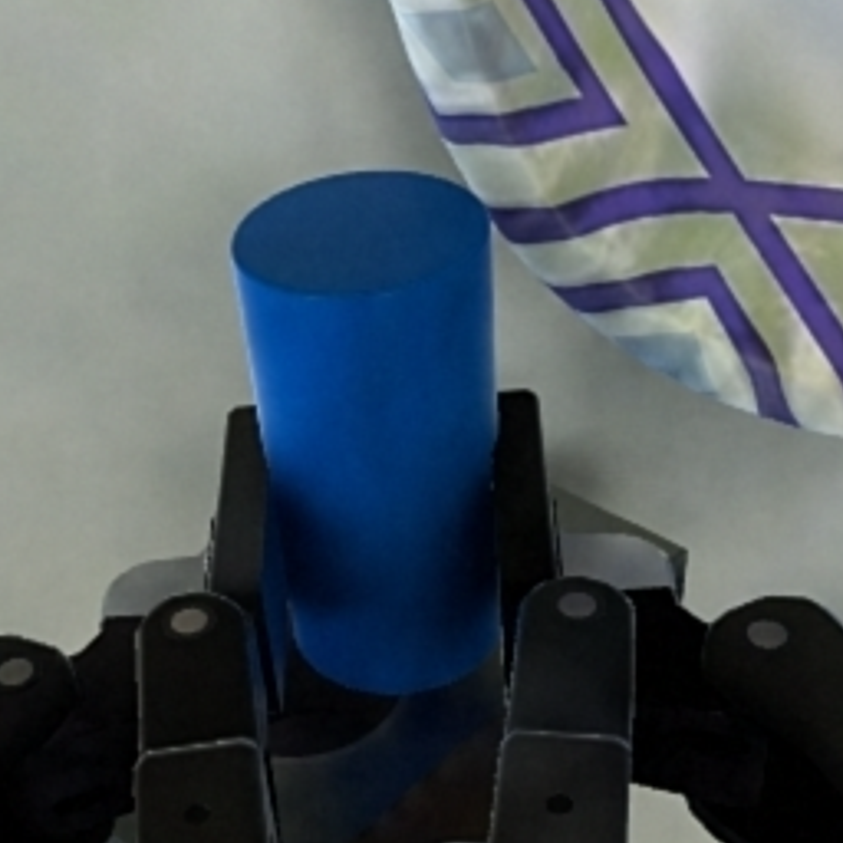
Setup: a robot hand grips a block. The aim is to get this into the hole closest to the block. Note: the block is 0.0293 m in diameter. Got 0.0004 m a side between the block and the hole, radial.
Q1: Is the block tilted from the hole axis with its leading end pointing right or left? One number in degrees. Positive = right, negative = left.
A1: 0.9
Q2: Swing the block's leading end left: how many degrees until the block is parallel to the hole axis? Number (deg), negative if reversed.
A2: 0.9
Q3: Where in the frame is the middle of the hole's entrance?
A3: (299, 678)
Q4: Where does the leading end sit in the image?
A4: (398, 620)
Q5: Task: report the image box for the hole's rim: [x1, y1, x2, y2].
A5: [196, 607, 403, 756]
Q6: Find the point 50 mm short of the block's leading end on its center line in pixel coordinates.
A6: (367, 306)
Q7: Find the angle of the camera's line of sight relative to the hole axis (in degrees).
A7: 44.5°
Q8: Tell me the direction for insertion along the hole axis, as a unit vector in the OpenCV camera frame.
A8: [0.10, 0.72, 0.68]
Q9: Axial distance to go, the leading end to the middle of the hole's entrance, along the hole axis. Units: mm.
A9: 9.6 mm
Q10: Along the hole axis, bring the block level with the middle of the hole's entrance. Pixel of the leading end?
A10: (402, 668)
